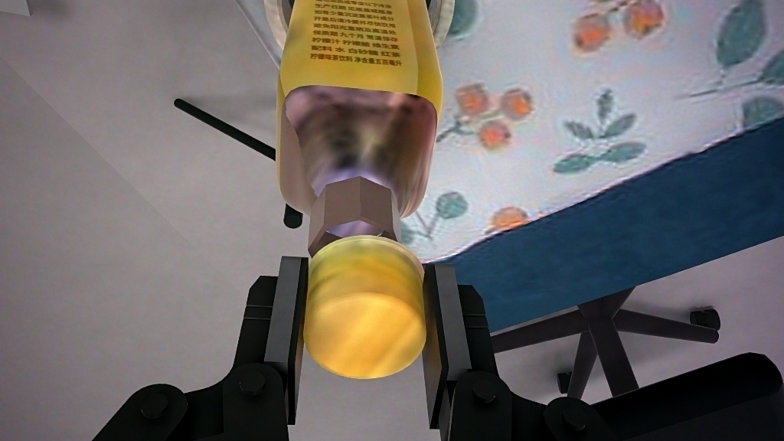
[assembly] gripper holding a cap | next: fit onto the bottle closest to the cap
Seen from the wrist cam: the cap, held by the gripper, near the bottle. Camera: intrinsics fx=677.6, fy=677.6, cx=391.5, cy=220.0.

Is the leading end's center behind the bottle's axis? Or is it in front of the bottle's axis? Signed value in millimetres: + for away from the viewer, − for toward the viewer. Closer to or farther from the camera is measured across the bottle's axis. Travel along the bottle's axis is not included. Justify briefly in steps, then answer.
Leading end at (365, 280), bottle at (355, 252)
Gap along the axis ≈ 9.2 mm
Pushed straight on, it lands at (365, 257)
Its miss has a component of 5.0 px away from the viewer
Scale that way ≈ 2.63 px/mm
Offset = 5.0 / 2.63 = 1.9 mm
Final answer: 1.9
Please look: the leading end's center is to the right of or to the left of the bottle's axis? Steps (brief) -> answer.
Leading end at (365, 280), bottle at (355, 252)
Gap along the axis ≈ 9.2 mm
Pushed straight on, it lands at (365, 257)
Its miss has a component of 9.6 px to the right
Scale that way ≈ 3.54 px/mm
Offset = 9.6 / 3.54 = 2.7 mm
Final answer: right
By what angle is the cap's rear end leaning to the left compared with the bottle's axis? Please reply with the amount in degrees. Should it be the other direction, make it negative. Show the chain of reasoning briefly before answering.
Leading end at (365, 280)
20 mm back along its center line: (365, 335)
If it were straight, that would be at (365, 336)
The difference has a component of 0.5 px to the left
At about 4.01 px/mm, that's 0.5 / 4.01 = 0.1 mm
Its rear end leans asin(0.1 / 20) = 0° that way
Final answer: 0
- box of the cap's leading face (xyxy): [305, 234, 424, 321]
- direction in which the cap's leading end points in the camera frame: [-0.03, -0.62, 0.79]
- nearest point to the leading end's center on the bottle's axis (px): (355, 275)
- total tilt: 1°
